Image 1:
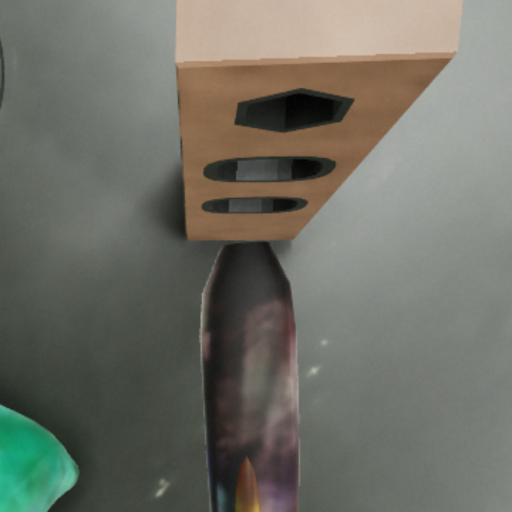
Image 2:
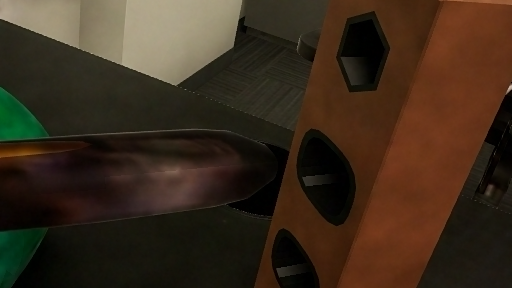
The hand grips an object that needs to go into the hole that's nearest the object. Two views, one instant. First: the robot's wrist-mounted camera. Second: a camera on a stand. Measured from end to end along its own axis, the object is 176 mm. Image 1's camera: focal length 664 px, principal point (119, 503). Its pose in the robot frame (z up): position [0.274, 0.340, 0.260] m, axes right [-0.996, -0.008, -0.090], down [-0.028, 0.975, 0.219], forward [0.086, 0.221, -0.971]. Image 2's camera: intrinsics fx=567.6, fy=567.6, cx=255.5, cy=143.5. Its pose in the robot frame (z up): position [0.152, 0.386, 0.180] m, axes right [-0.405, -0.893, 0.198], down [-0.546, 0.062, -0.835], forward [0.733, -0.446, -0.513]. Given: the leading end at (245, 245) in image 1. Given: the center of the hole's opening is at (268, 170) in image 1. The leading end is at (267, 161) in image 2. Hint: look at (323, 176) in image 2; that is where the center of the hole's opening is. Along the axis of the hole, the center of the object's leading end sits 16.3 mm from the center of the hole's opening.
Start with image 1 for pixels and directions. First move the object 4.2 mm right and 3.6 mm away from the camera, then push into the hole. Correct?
No. Tilt the object's tail end 3 deg left and 3 deg away from the camera, pivoting on its leading end. Then make that move, and push it straight in.
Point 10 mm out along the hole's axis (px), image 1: (265, 217)
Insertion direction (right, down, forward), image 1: [0.01, -0.98, -0.22]
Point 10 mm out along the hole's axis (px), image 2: (292, 179)
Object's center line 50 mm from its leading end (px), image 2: (77, 174)
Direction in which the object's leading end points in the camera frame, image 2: [0.86, -0.04, 0.51]
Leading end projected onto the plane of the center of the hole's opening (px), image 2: (318, 157)
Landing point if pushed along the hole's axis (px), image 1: (249, 166)
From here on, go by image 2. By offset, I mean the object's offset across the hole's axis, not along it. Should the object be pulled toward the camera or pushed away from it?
pulled
